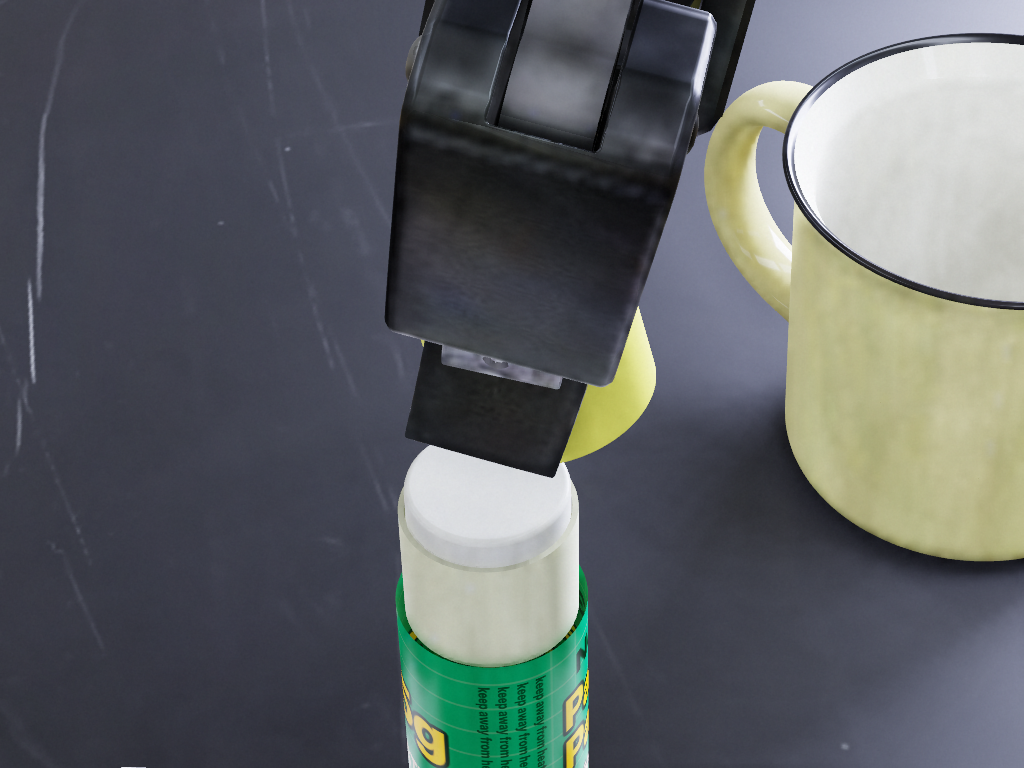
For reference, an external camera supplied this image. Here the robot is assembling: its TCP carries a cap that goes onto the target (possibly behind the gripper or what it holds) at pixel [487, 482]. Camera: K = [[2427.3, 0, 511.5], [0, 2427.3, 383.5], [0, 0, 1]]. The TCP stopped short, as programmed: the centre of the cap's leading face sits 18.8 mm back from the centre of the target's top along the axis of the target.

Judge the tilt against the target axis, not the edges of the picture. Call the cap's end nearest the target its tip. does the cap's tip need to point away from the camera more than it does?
yes

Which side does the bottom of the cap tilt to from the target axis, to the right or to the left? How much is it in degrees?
12.6° right

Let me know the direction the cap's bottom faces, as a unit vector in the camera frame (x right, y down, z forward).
[0.24, 0.73, 0.64]

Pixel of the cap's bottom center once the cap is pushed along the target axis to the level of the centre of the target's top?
(553, 485)

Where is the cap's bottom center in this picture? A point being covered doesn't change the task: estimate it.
(551, 392)

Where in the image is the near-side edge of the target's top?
(488, 544)

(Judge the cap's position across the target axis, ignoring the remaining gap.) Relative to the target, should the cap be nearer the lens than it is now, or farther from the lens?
Farther

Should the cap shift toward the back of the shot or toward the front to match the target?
Toward the back

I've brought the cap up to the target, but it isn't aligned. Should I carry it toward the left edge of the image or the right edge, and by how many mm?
The left edge, 9.8 mm

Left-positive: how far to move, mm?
9.8 mm
